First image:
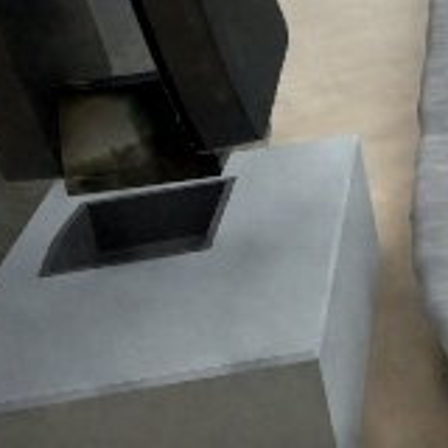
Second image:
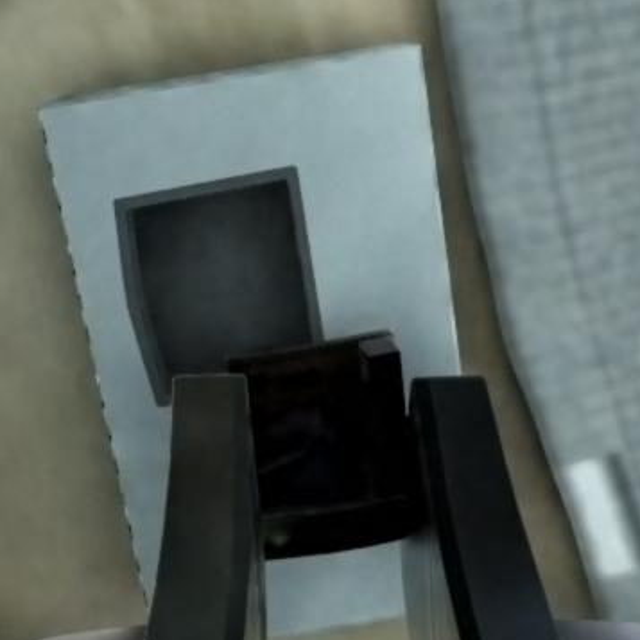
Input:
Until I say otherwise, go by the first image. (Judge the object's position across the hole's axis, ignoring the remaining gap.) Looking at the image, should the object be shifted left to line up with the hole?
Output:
Yes
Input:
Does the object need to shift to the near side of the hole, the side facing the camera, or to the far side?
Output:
far
